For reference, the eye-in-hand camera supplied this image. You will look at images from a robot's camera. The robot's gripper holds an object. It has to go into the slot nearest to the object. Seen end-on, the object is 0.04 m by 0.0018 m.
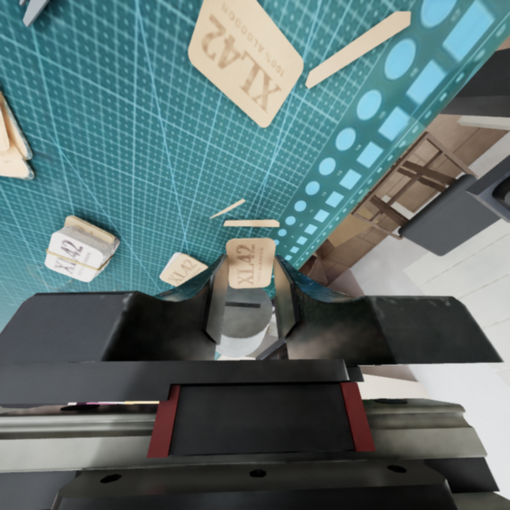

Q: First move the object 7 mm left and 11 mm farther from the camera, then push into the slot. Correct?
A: No. That move goes the wrong way. Swing the object's tail end 7° right, pivoting on its leading end. Twist it 3° clockwise, as seen from its tail end. Shift the object 7 mm left and 11 mm closer to the camera. Then push it straight in.
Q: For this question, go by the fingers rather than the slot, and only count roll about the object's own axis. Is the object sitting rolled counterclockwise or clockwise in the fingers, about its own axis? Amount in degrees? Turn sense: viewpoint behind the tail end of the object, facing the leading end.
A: 4° counterclockwise
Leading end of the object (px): (249, 287)
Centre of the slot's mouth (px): (239, 304)
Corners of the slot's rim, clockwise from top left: (218, 301), (260, 303), (260, 308), (217, 305)
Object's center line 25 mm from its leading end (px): (250, 269)
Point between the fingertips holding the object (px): (250, 253)
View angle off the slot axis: 33°
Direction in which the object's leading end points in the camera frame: [-0.04, 0.76, 0.65]
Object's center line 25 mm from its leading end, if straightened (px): (253, 269)
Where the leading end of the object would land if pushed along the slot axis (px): (247, 297)
